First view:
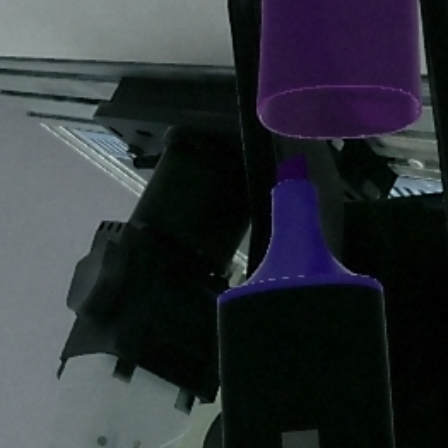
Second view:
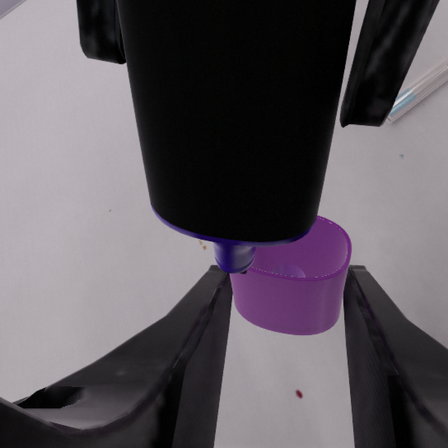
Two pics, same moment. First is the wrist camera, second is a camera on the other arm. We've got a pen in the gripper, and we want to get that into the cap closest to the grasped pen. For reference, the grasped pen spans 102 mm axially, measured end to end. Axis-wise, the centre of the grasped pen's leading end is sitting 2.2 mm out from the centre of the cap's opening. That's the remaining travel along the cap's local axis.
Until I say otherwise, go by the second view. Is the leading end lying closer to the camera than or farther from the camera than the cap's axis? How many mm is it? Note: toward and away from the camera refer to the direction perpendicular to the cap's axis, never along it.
6.6 mm closer

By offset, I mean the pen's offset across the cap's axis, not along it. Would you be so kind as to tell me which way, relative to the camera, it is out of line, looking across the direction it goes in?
Toward the camera

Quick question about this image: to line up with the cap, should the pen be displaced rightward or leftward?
It should be displaced rightward.

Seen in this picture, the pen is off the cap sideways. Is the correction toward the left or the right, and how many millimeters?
Toward the right, 11.0 mm

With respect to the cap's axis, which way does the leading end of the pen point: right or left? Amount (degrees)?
4.0 degrees left

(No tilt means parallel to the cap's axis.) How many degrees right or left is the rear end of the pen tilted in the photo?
4.0° right.

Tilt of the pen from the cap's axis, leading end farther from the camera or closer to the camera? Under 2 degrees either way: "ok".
ok

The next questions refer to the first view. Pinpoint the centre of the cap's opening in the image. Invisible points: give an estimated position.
(339, 113)

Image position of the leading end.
(292, 155)

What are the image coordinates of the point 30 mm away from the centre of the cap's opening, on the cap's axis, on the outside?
(338, 285)

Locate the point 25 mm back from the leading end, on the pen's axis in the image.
(300, 290)

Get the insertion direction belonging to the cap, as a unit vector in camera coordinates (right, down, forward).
[0.01, -0.97, 0.26]

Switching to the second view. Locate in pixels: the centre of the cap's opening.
(287, 242)

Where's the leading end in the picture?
(235, 270)

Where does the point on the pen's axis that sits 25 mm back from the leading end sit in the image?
(235, 202)

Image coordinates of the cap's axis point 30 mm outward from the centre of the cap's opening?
(287, 154)

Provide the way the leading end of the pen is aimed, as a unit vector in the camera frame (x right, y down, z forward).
[-0.07, 0.63, 0.77]

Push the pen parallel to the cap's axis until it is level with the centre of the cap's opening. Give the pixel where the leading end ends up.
(235, 275)

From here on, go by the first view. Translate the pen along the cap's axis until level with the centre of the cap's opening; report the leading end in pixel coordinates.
(292, 144)

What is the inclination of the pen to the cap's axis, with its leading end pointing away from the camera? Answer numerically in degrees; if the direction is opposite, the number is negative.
0.6

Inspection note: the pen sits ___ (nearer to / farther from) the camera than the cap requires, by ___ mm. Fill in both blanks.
Farther from, 10.2 mm

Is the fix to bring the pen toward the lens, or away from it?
Toward the lens, 10.2 mm.
